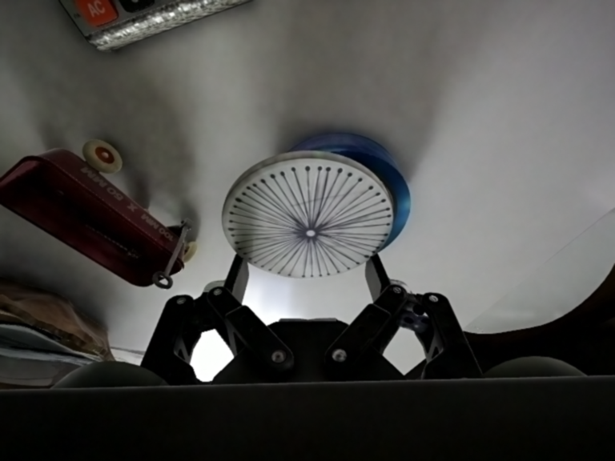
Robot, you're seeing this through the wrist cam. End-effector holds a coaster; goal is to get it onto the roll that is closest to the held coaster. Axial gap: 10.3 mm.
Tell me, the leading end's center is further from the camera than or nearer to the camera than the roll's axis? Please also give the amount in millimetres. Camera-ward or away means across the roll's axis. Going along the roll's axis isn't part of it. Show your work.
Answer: Leading end at (307, 222), roll at (336, 217)
Gap along the axis ≈ 10.3 mm
Pushed straight on, it lands at (307, 212)
Its miss has a component of 8.1 px nearer to the camera
Scale that way ≈ 1.17 px/mm
Offset = 8.1 / 1.17 = 6.9 mm
Answer: Nearer, 6.9 mm

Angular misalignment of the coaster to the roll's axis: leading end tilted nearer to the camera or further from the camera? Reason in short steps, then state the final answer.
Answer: Leading end at (307, 222)
10 mm back along its center line: (307, 234)
If it were straight, that would be at (307, 233)
The difference has a component of 0.8 px further from the camera
At about 1.22 px/mm, that's 0.8 / 1.22 = 0.7 mm
Its back end leans asin(0.7 / 10) = 4° that way, so its leading end points nearer to the camera
Answer: Nearer

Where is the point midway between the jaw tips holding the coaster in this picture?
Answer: (307, 252)

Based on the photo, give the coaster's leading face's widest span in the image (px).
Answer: 167 px

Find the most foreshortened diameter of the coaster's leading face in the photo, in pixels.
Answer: 121 px

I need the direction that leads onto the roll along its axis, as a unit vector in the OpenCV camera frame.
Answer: [-0.02, -0.67, 0.74]

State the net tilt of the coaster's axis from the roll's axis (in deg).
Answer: 4°
